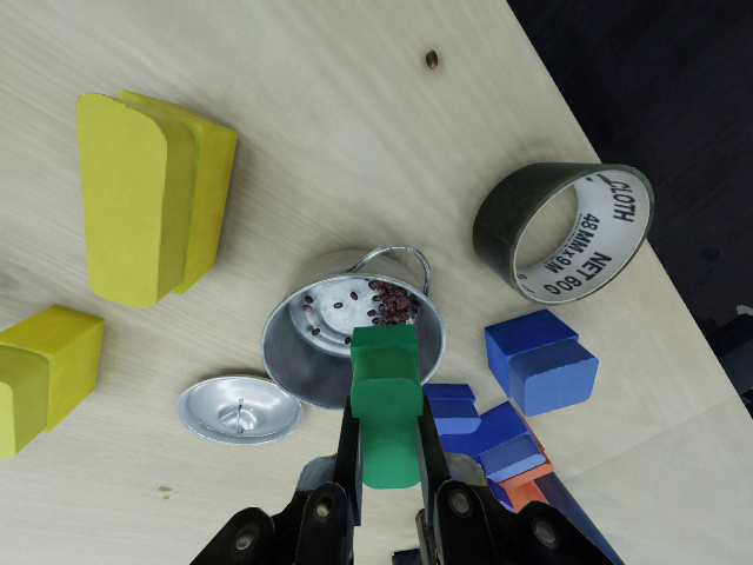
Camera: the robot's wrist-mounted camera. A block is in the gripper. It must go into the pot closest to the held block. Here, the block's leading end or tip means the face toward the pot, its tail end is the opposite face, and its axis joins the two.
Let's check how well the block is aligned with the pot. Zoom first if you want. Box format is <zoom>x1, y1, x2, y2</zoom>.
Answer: <zoom>180, 185, 560, 565</zoom>
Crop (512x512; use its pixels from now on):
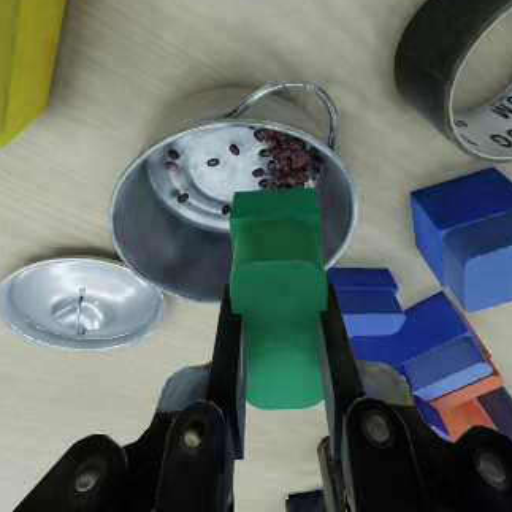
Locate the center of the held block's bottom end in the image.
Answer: (277, 256)
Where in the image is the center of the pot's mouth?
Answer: (238, 230)
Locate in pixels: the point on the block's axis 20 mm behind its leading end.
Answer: (279, 293)
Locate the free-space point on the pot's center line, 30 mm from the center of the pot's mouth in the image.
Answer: (241, 285)
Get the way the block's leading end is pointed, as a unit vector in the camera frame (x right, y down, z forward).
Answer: [0.00, -0.31, 0.95]
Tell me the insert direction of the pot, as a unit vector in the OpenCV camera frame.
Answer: [-0.10, -0.48, 0.87]
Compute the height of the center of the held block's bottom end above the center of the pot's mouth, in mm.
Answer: 23.4 mm
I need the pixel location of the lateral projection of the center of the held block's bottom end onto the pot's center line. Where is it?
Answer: (240, 271)
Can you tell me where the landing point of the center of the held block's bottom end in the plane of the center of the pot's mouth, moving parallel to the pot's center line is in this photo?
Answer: (270, 216)
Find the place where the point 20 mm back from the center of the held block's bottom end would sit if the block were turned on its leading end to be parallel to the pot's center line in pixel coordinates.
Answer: (285, 301)
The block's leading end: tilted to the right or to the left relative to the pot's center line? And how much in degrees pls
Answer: Right, 5 degrees
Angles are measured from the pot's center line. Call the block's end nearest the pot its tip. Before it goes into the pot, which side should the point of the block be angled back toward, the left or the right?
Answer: It should be angled back toward the left.
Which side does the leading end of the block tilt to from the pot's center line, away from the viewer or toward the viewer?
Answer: Away
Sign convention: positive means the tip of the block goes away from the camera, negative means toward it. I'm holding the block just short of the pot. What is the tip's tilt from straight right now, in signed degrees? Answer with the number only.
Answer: 12
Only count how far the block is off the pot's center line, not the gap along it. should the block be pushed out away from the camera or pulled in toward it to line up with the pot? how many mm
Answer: pushed out away from the camera, 6.7 mm
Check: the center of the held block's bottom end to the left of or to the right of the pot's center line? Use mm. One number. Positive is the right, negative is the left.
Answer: 16.3
